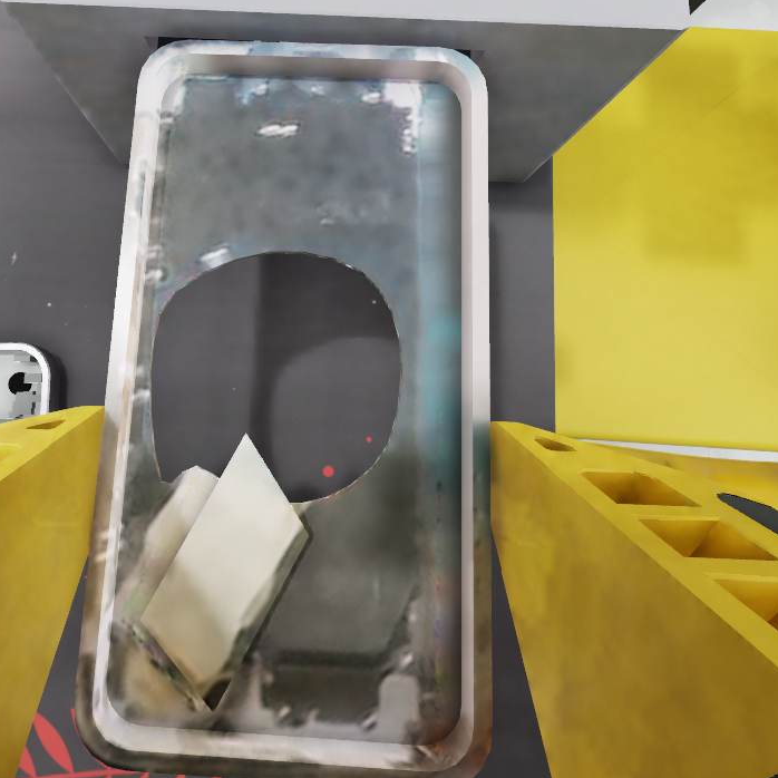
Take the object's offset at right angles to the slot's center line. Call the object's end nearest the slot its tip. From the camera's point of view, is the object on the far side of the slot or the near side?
The near side
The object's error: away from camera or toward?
Toward the camera.
